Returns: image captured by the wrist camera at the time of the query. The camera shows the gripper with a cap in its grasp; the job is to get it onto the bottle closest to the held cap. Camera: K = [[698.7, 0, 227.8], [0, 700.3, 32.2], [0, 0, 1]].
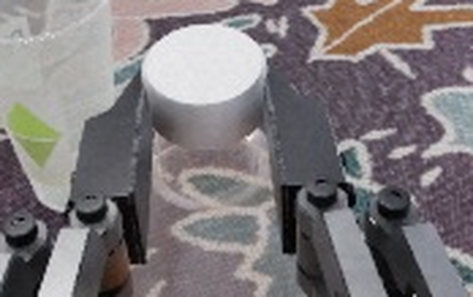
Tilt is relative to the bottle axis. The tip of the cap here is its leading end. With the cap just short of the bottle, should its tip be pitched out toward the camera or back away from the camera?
Out toward the camera
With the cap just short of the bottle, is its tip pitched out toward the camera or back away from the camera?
Back away from the camera
